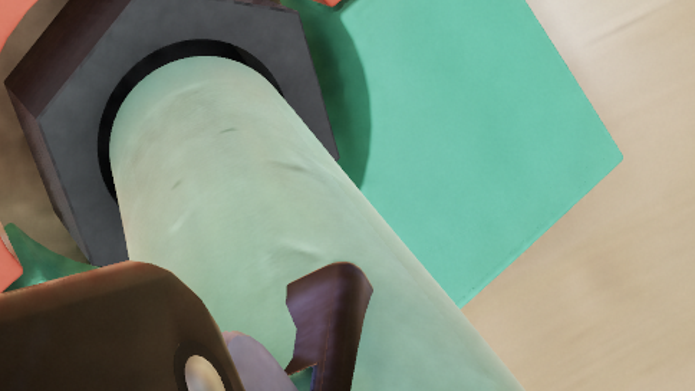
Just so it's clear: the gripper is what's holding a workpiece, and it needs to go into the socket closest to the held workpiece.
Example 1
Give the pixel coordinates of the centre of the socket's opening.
[195, 140]
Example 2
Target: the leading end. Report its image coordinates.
[201, 147]
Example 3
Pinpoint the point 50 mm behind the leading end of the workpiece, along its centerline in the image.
[238, 228]
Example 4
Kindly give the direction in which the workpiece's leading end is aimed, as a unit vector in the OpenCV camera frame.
[-0.10, -0.31, 0.94]
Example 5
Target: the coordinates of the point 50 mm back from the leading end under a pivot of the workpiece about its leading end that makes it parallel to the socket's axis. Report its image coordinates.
[299, 223]
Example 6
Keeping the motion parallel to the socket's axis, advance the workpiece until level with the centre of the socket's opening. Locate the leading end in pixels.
[192, 140]
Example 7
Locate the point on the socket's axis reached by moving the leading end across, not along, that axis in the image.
[204, 146]
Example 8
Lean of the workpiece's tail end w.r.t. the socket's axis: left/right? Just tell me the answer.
left
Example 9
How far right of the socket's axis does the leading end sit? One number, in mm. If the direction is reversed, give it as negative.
-0.6
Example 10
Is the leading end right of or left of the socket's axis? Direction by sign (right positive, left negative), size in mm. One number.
-0.6
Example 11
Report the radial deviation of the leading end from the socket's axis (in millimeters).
0.6 mm
